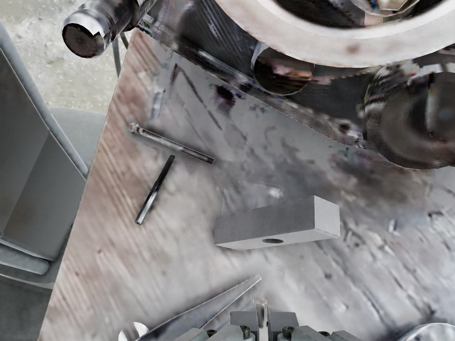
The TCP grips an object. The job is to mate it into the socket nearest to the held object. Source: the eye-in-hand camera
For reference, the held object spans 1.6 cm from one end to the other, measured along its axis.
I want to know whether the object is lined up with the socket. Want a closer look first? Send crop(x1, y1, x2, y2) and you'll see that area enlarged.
crop(220, 201, 360, 341)
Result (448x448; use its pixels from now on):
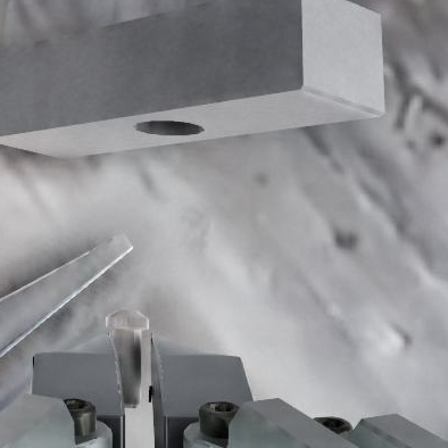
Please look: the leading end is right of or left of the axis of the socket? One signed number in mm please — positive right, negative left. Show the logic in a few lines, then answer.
Leading end at [127, 310], socket at [168, 128]
Gap along the axis ≈ 32.0 mm
Pushed straight in, it lands at [132, 129]
Its miss has a component of 35.7 px left
Scale that way ≈ 5.47 px/mm
Offset = 35.7 / 5.47 = 6.5 mm
So: -6.5
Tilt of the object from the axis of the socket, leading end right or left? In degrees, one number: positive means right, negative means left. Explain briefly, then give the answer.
Leading end at [127, 310]
10 mm back along its center line: [126, 371]
If it were straight, that would be at [125, 371]
The difference has a component of 1.4 px right
At about 5.81 px/mm, that's 1.4 / 5.81 = 0.2 mm
Its back end leans asin(0.2 / 10) = 1° that way, so its leading end points left
So: -1
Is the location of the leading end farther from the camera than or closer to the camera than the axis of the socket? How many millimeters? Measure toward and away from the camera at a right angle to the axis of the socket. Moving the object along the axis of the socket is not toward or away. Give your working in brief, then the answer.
Leading end at [127, 310], socket at [168, 128]
Gap along the axis ≈ 32.0 mm
Pushed straight in, it lands at [132, 129]
Its miss has a component of 2.8 px farther from the camera
Scale that way ≈ 1.14 px/mm
Offset = 2.8 / 1.14 = 2.5 mm
So: Farther, 2.5 mm
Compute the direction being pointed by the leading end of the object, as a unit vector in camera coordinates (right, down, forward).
[0.04, -0.93, 0.36]
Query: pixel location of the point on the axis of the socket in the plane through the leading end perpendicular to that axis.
[164, 311]
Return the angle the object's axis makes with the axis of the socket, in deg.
2°
